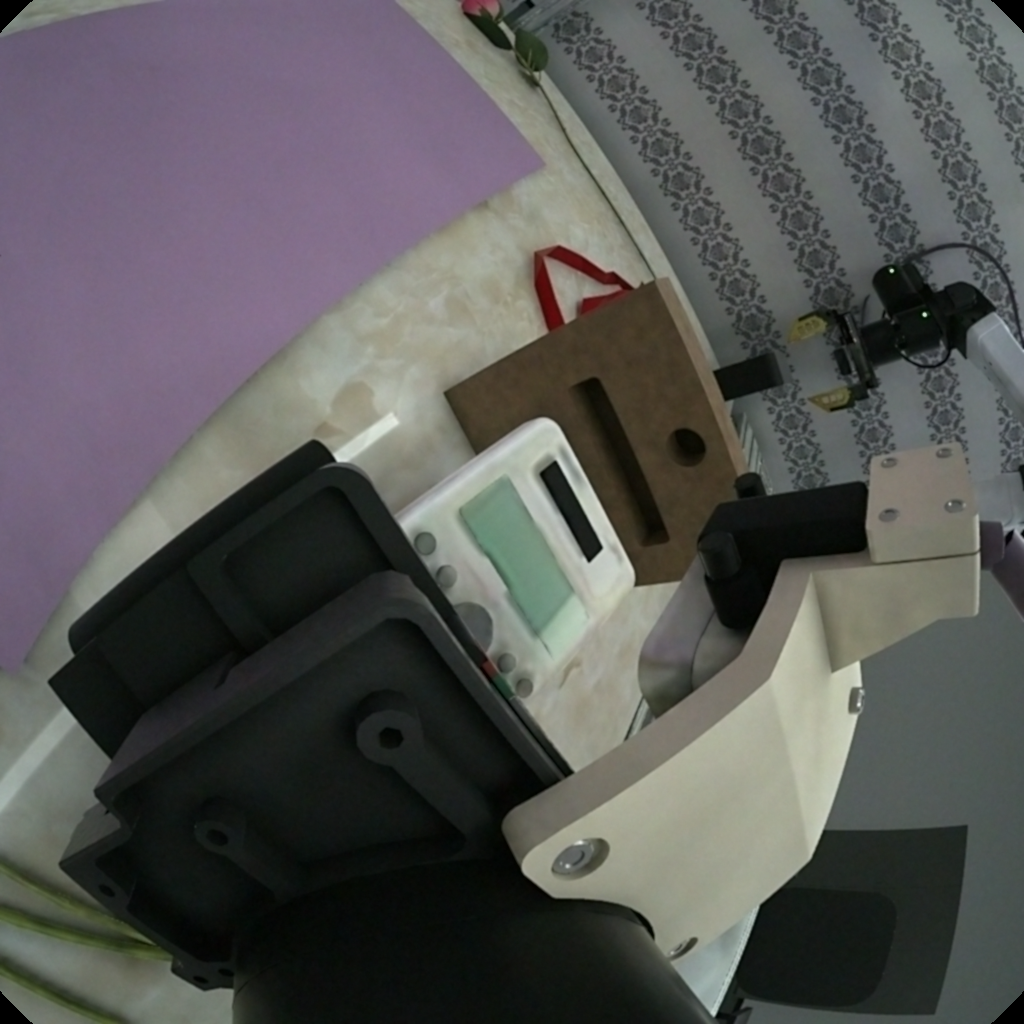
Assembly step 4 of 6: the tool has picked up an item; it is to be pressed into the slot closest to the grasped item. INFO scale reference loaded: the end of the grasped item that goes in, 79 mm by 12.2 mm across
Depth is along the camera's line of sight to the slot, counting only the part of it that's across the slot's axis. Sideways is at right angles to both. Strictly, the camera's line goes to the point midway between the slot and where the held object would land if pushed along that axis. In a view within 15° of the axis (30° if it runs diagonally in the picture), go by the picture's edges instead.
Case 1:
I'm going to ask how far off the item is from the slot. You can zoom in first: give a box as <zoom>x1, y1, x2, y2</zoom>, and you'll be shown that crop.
<zoom>420, 330, 840, 750</zoom>
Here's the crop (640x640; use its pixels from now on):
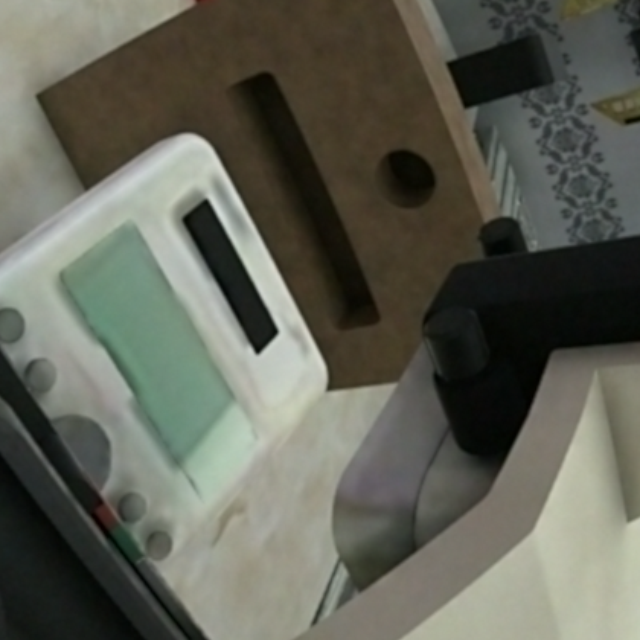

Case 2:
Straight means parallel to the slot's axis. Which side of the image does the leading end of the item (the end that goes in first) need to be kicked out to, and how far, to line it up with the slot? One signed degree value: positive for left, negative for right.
3°

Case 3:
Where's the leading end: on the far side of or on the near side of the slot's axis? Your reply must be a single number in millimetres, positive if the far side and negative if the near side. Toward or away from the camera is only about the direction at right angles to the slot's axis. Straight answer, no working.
-2.1

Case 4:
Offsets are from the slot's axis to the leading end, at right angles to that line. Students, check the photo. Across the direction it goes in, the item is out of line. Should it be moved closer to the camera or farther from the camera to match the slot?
Farther

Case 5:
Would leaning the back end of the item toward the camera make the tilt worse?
No

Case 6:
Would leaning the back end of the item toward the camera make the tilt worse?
No
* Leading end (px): [260, 262]
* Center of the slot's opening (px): [307, 208]
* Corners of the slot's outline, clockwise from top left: [222, 88], [271, 67], [384, 323], [335, 332]
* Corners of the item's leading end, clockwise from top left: [178, 143], [208, 132], [333, 374], [302, 373]
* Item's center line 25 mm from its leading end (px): [198, 319]
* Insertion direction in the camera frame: [0.54, -0.47, 0.70]
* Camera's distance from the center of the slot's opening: 22.0 cm
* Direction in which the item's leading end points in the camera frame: [0.67, -0.55, 0.50]
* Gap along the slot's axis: 37.2 mm
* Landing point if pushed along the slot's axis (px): [312, 204]
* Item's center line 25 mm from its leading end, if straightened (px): [214, 312]
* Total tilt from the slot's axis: 14°
